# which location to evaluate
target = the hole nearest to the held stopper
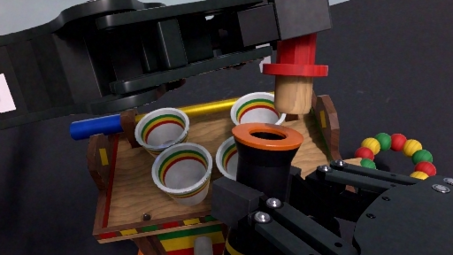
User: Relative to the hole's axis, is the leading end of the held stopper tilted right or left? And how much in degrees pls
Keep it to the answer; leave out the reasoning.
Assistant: Right, 4°
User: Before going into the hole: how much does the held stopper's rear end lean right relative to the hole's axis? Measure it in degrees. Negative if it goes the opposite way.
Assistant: -4
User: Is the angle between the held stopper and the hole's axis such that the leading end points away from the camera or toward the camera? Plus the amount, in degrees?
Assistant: Toward, 7°
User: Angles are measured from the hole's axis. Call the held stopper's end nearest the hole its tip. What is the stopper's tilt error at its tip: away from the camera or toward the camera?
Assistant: The tip is off by 7° toward the camera.
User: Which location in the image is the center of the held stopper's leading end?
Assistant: [291, 112]
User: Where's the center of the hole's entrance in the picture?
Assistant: [267, 133]
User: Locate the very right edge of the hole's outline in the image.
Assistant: [287, 135]
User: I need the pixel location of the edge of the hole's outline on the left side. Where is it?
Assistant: [248, 130]
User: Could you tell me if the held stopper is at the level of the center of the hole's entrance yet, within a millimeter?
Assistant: No
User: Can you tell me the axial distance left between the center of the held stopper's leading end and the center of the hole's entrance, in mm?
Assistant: 9 mm
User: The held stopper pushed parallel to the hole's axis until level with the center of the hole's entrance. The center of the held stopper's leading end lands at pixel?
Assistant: [288, 134]
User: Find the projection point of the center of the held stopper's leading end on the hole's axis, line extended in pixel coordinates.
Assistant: [270, 110]
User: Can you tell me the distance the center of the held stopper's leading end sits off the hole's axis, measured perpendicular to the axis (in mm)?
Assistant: 8 mm
